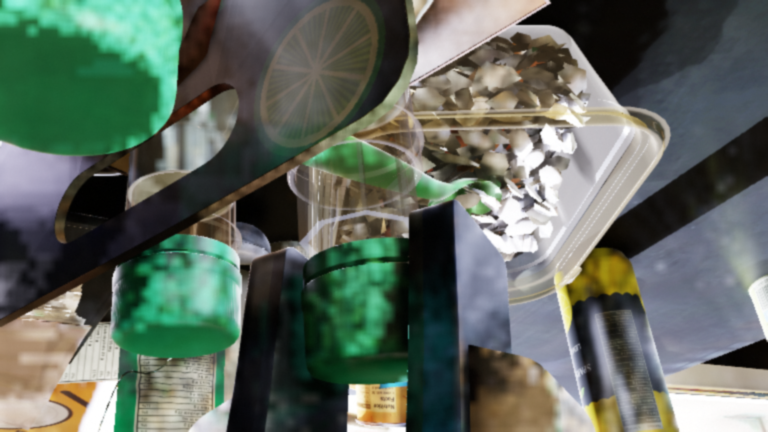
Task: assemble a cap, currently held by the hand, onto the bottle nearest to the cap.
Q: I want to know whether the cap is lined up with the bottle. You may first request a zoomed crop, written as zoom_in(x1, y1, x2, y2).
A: zoom_in(250, 170, 500, 420)
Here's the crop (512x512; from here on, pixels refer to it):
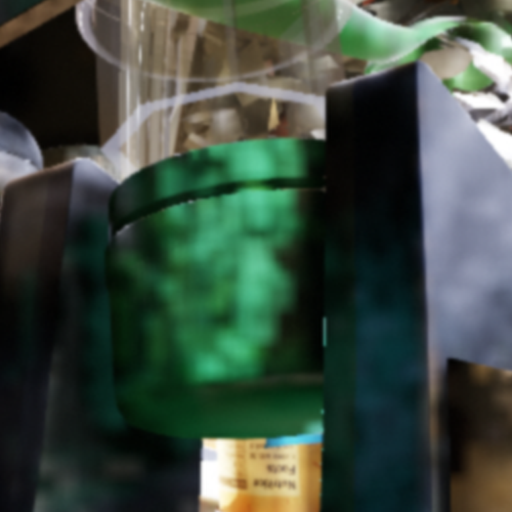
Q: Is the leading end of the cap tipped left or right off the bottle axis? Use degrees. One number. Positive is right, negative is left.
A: +0.9
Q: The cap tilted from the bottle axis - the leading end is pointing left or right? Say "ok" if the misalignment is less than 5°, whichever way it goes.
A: ok
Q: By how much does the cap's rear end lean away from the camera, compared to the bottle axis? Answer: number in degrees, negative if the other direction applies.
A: +4.9
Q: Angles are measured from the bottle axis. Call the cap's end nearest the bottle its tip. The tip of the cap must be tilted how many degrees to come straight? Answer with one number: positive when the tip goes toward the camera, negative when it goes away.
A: -4.9°
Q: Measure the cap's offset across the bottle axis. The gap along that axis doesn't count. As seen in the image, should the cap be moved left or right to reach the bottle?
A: Left
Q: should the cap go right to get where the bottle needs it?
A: no
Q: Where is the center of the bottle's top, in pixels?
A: [226, 145]
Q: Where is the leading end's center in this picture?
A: [261, 195]
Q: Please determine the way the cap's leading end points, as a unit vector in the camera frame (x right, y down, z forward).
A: [-0.08, -0.91, 0.40]
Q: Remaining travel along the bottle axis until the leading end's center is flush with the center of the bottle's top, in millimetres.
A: 4.0 mm
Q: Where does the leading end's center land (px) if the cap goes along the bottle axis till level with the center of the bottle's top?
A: [257, 152]
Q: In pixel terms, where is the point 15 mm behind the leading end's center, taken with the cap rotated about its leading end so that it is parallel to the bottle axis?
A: [279, 371]
